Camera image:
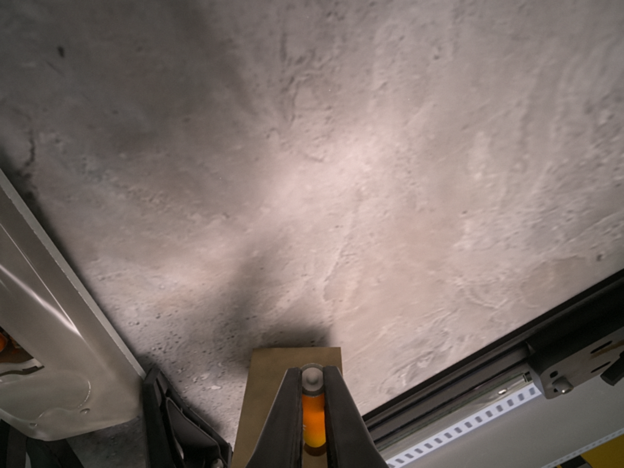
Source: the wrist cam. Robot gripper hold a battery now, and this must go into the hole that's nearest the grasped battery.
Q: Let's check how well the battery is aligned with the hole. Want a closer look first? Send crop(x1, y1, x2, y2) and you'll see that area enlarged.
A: crop(260, 358, 370, 468)
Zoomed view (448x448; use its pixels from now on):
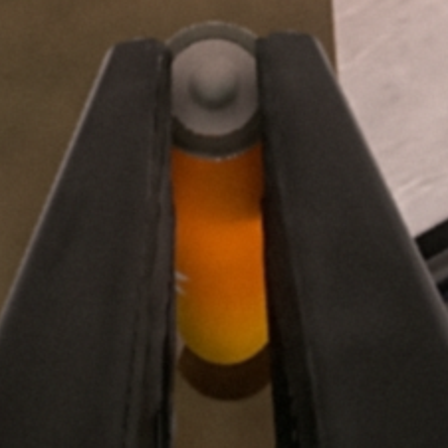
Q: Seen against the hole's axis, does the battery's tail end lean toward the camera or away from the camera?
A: toward
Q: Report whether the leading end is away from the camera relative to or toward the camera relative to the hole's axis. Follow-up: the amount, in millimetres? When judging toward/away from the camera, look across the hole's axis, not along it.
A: away, 0.5 mm
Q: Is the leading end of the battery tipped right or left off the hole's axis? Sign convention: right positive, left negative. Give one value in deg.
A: -1
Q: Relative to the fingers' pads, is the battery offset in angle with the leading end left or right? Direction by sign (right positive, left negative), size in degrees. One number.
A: 0
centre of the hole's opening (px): (228, 329)
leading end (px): (225, 304)
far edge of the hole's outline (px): (223, 263)
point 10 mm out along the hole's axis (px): (224, 283)
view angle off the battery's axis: 18 deg
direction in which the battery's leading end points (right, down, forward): [0.03, 0.78, 0.62]
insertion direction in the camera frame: [0.04, 0.81, 0.58]
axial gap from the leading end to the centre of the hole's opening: 4.3 mm
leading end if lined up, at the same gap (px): (227, 310)
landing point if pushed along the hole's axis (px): (227, 323)
